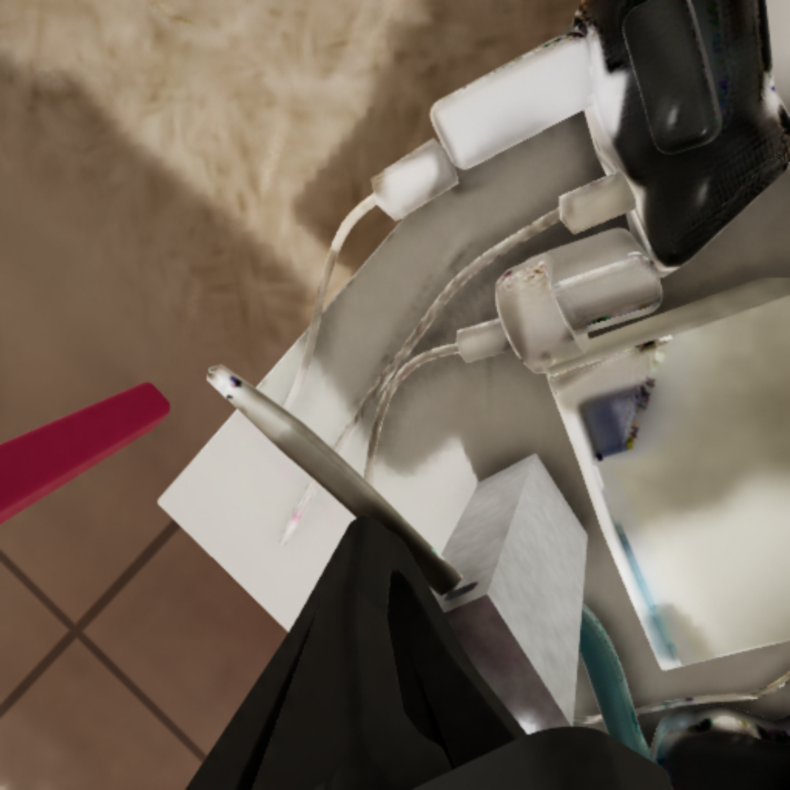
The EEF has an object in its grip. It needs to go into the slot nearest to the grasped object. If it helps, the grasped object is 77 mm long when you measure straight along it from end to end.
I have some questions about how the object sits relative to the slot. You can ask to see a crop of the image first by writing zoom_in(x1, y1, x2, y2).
zoom_in(340, 460, 510, 630)
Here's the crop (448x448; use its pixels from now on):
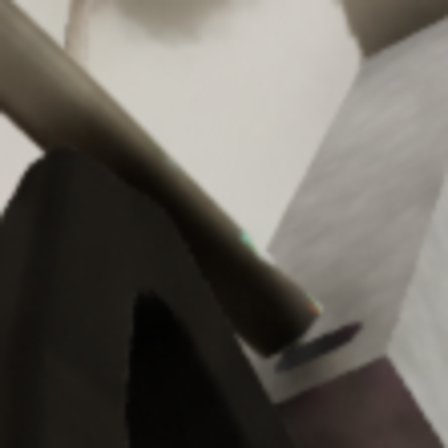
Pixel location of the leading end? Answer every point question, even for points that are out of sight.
(299, 340)
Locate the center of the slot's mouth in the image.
(317, 347)
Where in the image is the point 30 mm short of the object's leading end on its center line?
(55, 115)
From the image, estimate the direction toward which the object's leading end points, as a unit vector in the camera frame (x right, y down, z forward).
[0.73, 0.68, 0.05]
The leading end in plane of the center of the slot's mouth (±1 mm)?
Yes
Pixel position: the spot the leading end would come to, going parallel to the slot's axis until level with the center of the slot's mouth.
(299, 340)
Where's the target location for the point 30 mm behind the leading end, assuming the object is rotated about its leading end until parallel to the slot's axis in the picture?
(121, 59)
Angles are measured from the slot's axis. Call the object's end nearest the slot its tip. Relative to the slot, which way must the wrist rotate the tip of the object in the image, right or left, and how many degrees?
Left, 15 degrees
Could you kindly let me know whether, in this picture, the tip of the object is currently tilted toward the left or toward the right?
The tip is tilted toward the right.
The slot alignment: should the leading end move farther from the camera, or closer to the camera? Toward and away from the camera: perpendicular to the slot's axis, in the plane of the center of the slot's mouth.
Closer
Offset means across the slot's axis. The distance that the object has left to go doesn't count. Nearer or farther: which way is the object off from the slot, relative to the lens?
Farther
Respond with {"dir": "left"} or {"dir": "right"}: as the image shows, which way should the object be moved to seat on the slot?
{"dir": "right"}
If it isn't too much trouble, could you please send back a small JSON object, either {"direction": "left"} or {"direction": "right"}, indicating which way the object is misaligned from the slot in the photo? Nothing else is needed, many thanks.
{"direction": "left"}
